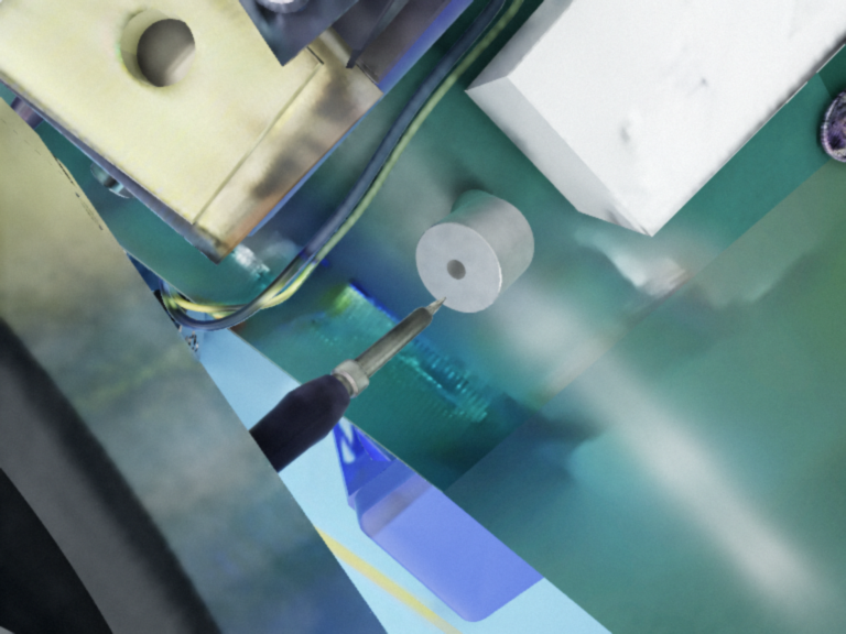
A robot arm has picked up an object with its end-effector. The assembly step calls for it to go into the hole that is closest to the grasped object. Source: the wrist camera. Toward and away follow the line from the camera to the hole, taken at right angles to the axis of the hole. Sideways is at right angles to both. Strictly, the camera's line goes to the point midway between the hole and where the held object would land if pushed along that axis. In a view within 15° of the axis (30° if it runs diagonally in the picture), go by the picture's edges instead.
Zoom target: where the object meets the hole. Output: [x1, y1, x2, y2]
[410, 240, 530, 360]
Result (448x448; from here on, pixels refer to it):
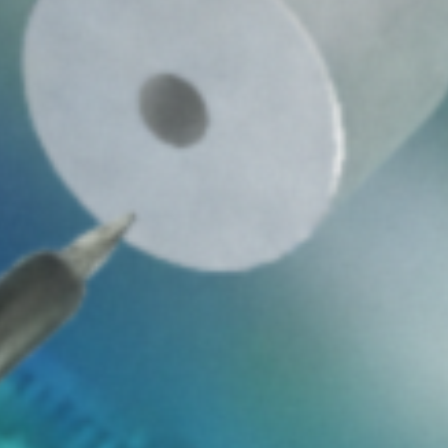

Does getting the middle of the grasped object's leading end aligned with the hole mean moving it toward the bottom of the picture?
no

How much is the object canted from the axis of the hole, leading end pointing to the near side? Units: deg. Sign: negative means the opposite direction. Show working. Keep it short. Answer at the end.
If it were straight, the object would be seen about 43° from end-on
It's seen about 45° from end-on
Its tail end leans 45 - 43 = 2° to the far side, so its leading end points to the near side
So: +2

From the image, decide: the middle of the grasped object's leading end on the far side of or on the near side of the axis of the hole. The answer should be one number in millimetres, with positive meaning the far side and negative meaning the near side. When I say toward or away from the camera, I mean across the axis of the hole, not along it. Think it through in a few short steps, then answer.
Leading end at [132, 215], hole at [172, 110]
Gap along the axis ≈ 20.3 mm
Pushed straight in, it lands at [217, 141]
Its miss has a component of 14.8 px to the near side
Scale that way ≈ 6.22 px/mm
Offset = 14.8 / 6.22 = 2.4 mm
So: -2.4

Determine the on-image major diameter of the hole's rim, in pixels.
81 px

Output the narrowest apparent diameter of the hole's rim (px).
62 px

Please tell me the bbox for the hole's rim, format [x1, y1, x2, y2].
[138, 72, 208, 147]

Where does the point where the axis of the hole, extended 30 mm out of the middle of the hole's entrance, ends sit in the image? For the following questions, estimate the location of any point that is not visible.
[39, 219]

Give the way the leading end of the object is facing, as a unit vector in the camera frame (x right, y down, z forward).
[0.57, -0.48, 0.67]

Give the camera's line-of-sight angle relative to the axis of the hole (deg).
40°

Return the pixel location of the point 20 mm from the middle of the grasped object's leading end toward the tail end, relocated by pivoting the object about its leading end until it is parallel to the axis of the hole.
[37, 298]

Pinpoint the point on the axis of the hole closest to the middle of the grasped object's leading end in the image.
[85, 182]
